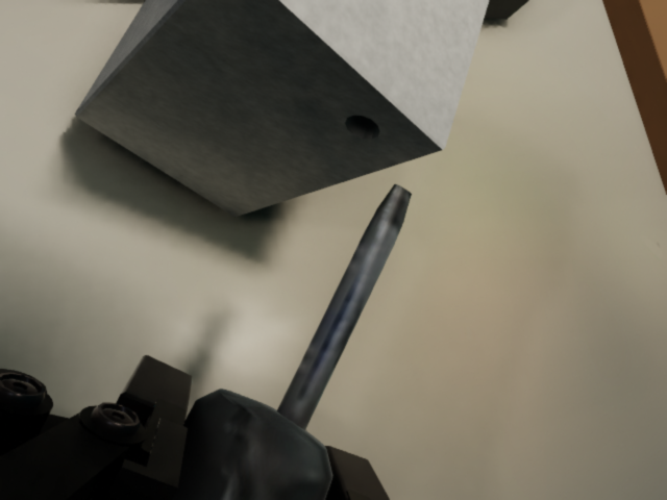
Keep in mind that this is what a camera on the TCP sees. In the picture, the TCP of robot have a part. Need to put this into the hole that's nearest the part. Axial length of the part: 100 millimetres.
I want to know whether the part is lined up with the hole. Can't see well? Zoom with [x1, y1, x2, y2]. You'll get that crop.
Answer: [270, 60, 620, 410]
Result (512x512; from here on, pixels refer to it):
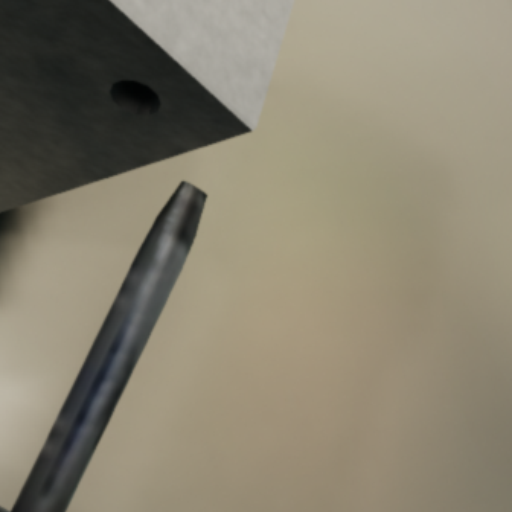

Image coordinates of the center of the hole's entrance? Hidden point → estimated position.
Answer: x=135, y=98

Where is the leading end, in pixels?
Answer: x=194, y=188

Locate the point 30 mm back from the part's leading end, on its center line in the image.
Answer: x=71, y=437

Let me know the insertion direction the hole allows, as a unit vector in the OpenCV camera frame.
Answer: [0.31, -0.87, 0.38]

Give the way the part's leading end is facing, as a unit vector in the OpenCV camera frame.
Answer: [0.45, -0.88, 0.17]

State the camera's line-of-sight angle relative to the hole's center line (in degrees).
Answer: 55°

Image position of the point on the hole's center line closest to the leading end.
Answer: x=106, y=175

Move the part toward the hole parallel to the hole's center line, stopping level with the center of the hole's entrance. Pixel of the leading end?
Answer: x=220, y=107

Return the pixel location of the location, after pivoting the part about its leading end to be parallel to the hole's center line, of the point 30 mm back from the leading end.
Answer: x=111, y=447

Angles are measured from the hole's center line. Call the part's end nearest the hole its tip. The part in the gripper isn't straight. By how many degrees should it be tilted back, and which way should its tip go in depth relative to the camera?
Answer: 12°, tip away from the camera

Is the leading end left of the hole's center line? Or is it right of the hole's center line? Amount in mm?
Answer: Right, 9.8 mm

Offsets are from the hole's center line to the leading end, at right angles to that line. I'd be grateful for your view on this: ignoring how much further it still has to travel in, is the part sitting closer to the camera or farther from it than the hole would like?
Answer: closer

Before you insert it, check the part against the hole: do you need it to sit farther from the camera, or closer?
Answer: Farther

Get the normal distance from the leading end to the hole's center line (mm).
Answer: 10.5 mm
